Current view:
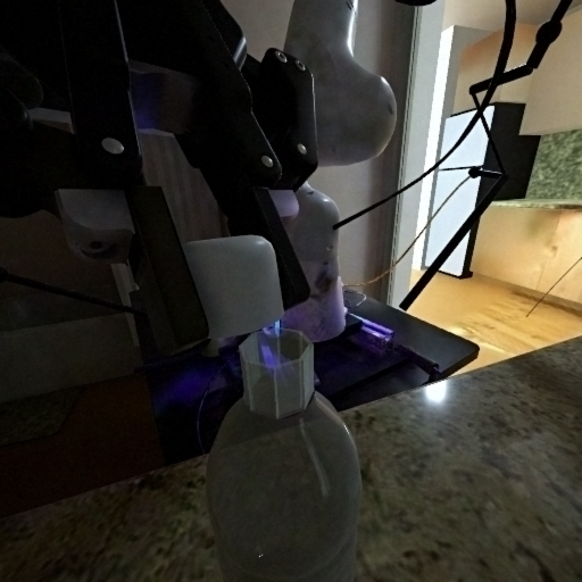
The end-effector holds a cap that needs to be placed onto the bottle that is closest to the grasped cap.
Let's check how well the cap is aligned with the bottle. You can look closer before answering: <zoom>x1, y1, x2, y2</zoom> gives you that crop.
<zoom>110, 190, 340, 420</zoom>
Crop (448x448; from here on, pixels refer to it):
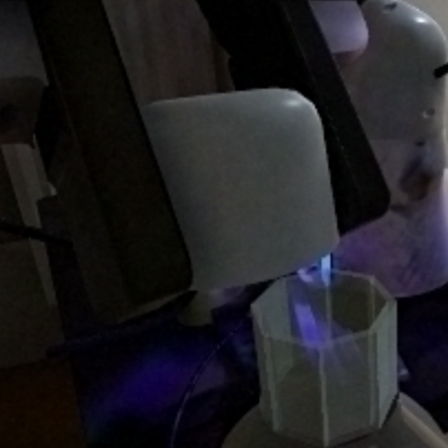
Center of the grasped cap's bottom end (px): (243, 254)
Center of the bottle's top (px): (323, 302)
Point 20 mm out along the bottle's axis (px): (314, 185)
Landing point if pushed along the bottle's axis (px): (251, 314)
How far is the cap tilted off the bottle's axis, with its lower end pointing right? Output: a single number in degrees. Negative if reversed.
3
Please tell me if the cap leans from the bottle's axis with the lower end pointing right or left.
Right
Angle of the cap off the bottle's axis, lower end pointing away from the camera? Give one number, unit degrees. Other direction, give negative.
-10
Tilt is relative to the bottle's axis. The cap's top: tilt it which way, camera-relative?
Toward the camera.
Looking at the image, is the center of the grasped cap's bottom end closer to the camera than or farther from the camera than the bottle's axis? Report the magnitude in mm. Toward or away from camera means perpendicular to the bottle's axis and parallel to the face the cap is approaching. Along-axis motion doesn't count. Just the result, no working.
Closer, 1 mm
